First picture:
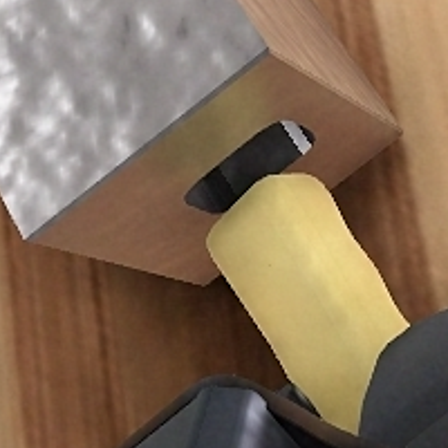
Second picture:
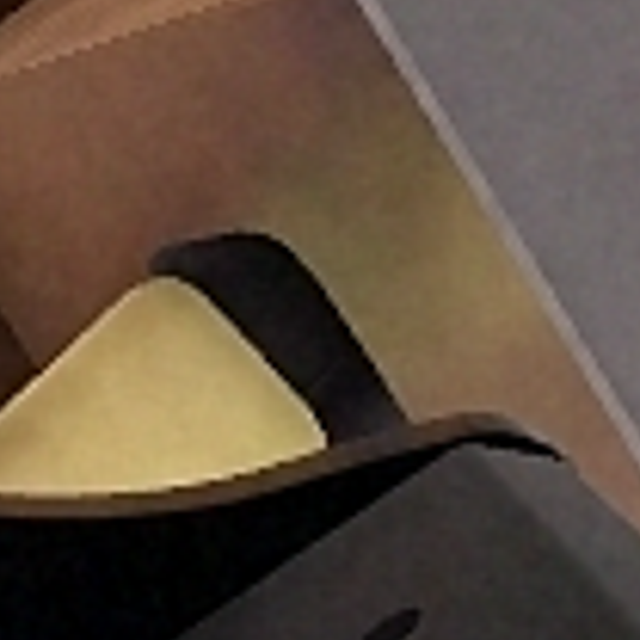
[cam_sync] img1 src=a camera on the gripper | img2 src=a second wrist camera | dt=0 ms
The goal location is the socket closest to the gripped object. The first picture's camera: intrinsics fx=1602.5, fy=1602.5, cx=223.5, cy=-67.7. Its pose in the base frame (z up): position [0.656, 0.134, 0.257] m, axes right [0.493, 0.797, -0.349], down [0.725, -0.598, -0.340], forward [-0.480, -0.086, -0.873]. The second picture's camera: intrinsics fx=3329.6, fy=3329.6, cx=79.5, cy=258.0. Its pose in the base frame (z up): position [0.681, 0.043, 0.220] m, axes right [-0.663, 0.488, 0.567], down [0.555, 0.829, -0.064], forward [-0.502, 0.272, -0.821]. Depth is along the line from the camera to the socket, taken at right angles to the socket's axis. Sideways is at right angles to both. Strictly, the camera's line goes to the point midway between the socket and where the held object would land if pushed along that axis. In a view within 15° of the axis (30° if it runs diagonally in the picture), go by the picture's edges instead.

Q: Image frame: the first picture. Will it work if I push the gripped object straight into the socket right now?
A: Not yet. Twist the gripped object 20 degrees clockwise, as seen from its tail end. Move the gripped object 1.7 mm right. Then push it straight in.

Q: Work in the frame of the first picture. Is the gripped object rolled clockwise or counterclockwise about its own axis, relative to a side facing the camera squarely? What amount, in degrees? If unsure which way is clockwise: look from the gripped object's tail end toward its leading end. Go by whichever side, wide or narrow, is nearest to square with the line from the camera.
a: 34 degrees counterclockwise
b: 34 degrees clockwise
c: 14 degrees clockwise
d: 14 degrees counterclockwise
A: a
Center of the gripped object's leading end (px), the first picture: (254, 200)
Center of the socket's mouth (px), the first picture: (250, 168)
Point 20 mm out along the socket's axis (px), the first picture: (336, 305)
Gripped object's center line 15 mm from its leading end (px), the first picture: (321, 304)
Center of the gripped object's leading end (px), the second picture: (231, 376)
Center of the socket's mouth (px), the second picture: (283, 361)
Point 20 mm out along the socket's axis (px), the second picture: (41, 579)
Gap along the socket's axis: 3.8 mm
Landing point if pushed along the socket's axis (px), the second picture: (276, 336)
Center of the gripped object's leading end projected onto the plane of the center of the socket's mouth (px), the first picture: (238, 175)

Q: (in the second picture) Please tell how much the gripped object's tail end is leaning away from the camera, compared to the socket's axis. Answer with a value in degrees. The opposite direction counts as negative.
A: 1

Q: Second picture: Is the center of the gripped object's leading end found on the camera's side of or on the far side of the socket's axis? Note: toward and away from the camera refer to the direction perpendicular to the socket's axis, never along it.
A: Camera's side

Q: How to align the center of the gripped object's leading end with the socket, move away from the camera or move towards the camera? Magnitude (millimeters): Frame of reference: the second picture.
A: 1.1 mm away
